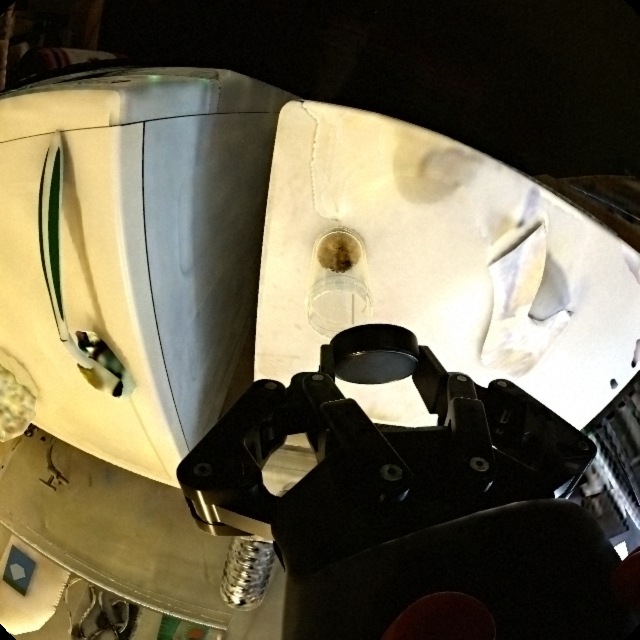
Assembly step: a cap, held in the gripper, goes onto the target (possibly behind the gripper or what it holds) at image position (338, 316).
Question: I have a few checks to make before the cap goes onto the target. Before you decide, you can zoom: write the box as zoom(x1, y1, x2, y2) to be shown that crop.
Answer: zoom(250, 240, 460, 450)
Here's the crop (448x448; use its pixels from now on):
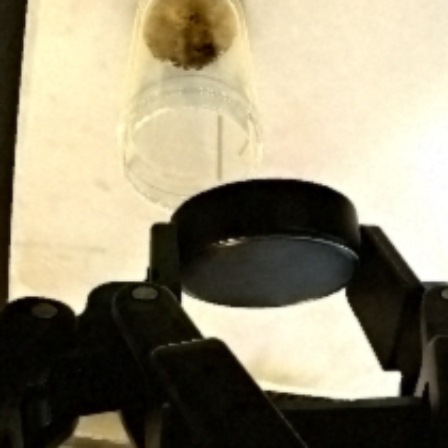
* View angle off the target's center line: 37.4°
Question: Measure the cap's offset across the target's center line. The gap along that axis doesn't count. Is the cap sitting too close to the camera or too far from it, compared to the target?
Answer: Too close
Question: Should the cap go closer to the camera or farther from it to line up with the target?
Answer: Farther
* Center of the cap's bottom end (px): [263, 226]
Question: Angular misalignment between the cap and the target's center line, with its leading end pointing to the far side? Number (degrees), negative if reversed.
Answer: -20.3
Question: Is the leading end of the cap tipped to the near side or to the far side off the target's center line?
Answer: Near side
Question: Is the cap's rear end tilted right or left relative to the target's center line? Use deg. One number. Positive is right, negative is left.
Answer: +0.1
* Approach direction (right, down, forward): [0.07, -0.62, 0.78]
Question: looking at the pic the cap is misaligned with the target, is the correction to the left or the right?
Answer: to the left
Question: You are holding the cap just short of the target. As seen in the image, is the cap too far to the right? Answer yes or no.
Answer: Yes
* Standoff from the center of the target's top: 32.4 mm
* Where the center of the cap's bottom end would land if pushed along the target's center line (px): [256, 153]
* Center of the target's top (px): [189, 163]
